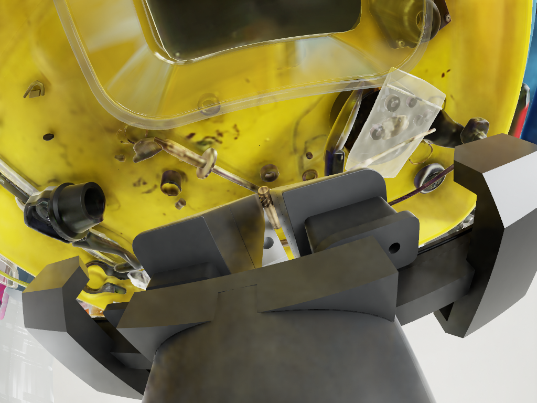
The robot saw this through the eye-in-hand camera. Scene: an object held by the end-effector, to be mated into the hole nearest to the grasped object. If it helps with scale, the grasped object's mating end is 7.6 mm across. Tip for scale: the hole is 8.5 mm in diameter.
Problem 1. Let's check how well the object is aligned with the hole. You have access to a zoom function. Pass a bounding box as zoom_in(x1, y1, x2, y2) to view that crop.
zoom_in(230, 160, 330, 260)
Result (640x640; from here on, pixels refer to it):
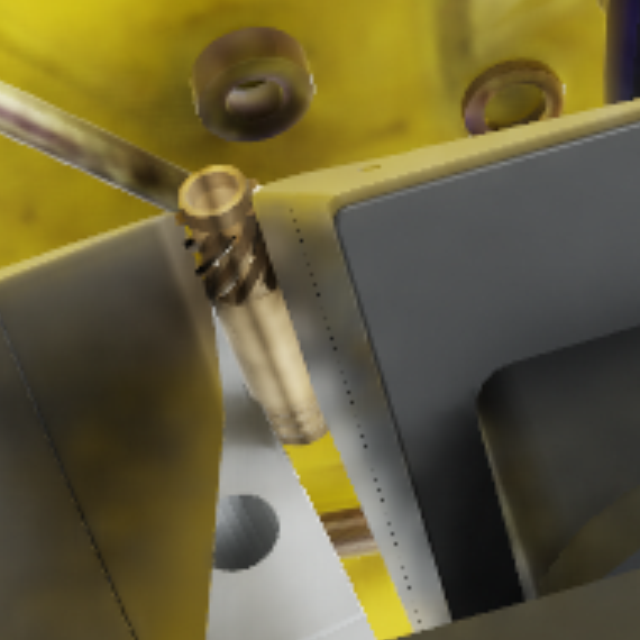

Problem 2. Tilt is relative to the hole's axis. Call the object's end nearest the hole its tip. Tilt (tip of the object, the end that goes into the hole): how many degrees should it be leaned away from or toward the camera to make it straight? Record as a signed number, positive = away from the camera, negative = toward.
3.5°

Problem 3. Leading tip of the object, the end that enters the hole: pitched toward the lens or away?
Toward the lens

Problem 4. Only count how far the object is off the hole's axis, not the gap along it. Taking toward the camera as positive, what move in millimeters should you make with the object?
9 mm

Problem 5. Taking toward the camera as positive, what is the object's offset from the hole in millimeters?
-9 mm
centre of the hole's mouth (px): (236, 532)
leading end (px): (301, 418)
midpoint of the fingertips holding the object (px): (243, 235)
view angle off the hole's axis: 32.2°
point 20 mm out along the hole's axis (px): (181, 421)

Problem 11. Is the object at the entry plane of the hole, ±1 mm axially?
yes
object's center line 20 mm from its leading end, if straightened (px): (255, 298)
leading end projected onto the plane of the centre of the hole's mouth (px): (303, 422)
